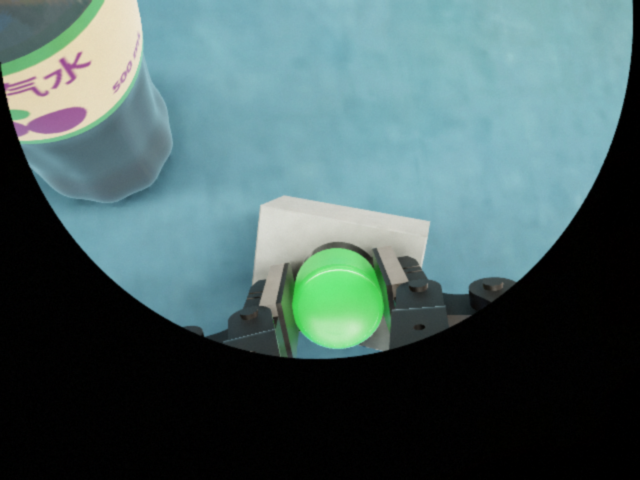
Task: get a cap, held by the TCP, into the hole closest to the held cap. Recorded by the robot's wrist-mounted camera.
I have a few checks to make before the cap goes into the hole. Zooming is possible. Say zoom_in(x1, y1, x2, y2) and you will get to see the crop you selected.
zoom_in(280, 230, 440, 390)
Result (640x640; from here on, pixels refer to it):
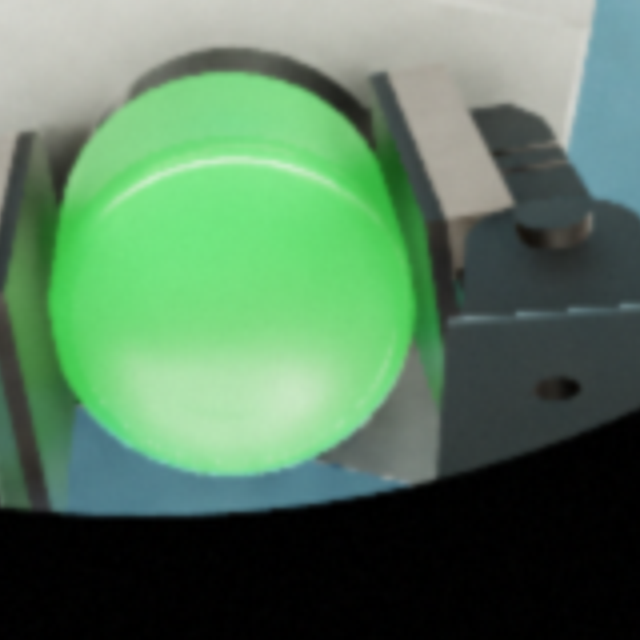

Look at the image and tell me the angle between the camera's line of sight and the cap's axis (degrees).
22°

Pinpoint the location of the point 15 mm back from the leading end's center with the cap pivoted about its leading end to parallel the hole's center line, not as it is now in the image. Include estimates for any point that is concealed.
(189, 286)

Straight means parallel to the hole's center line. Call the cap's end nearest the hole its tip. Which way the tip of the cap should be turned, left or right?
It should be turned to the right.

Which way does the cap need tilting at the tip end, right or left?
Right

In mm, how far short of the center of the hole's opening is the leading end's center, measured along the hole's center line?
6.7 mm

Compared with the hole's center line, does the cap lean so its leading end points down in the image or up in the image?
up

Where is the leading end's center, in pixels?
(226, 231)

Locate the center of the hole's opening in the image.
(240, 211)

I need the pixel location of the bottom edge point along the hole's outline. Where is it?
(238, 368)

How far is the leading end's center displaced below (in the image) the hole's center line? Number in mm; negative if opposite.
-0.2

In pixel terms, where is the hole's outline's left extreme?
(78, 198)

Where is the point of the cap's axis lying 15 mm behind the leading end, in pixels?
(231, 298)

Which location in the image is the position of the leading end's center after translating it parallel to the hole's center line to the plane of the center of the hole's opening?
(241, 209)
